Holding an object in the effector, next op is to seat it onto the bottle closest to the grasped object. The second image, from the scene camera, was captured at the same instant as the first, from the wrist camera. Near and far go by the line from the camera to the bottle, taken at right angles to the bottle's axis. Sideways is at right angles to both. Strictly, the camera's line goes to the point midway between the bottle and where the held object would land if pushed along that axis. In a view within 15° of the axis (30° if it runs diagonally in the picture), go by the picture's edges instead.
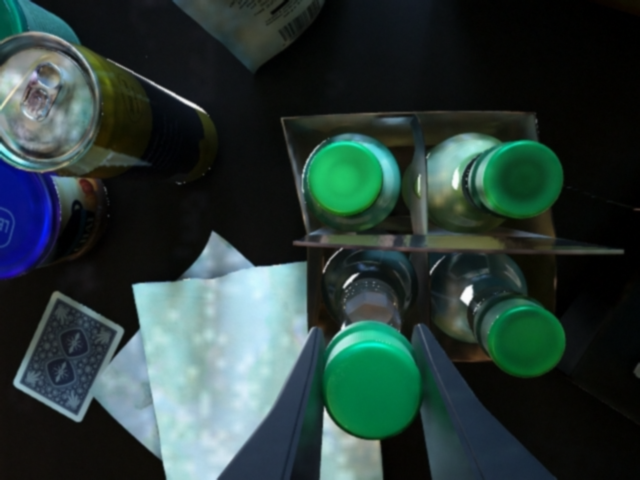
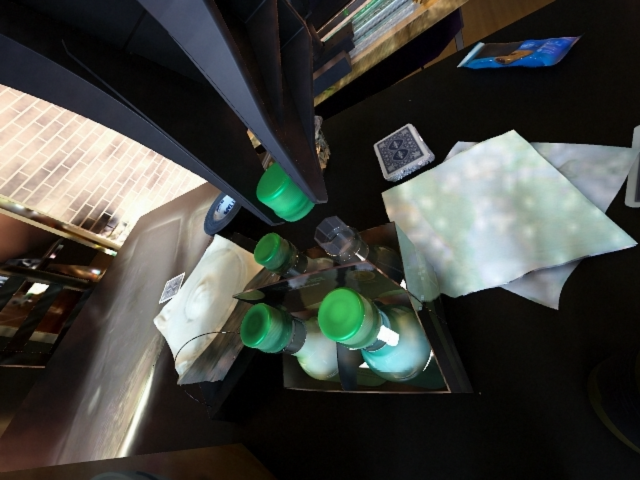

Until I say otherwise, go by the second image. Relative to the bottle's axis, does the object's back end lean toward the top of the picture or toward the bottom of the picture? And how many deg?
down, 3°
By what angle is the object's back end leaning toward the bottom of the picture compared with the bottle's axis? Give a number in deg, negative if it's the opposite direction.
3
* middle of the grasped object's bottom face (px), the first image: (369, 364)
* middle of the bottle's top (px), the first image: (370, 329)
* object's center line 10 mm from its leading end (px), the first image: (370, 377)
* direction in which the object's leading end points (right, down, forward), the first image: [0.08, -0.07, 0.99]
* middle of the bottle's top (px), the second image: (328, 230)
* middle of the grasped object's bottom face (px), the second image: (300, 200)
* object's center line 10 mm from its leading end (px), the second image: (287, 189)
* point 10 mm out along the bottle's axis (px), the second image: (318, 221)
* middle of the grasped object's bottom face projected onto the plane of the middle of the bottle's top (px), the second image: (329, 227)
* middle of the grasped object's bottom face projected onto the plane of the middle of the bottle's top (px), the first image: (368, 333)
